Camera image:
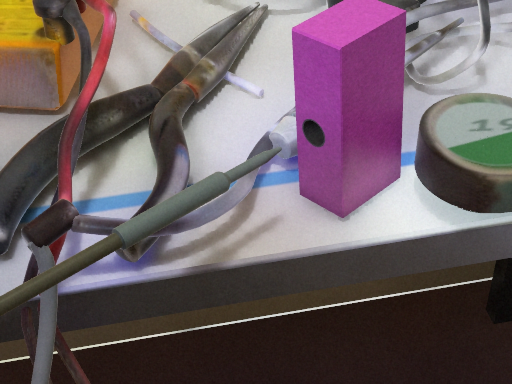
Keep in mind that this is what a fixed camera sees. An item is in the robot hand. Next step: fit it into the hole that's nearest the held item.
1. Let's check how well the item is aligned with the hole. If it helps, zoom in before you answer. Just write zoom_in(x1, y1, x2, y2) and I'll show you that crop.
zoom_in(200, 90, 340, 230)
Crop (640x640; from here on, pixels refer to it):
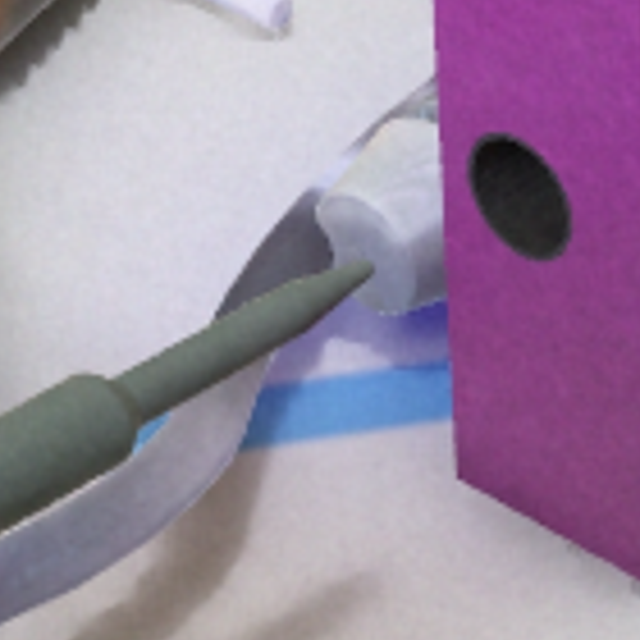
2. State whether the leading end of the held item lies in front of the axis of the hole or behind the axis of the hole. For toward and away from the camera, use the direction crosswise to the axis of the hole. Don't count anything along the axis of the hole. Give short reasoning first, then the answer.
Leading end at (369, 266), hole at (519, 197)
Gap along the axis ≈ 12.1 mm
Pushed straight in, it lands at (480, 197)
Its miss has a component of 33.6 px away from the viewer
Scale that way ≈ 7.74 px/mm
Offset = 33.6 / 7.74 = 4.3 mm
=> behind
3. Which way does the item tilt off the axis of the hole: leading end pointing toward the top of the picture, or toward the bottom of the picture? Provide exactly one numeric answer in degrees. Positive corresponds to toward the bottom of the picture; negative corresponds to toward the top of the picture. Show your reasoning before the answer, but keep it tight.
Leading end at (369, 266)
30 mm back along its center line: (69, 435)
If it were straight, that would be at (75, 449)
The difference has a component of 15.1 px toward the top of the picture
At about 13.95 px/mm, that's 15.1 / 13.95 = 1.1 mm
Its rear end leans asin(1.1 / 30) = 2° that way, so its leading end points toward the bottom of the picture
=> 2
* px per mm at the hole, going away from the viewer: 7.8
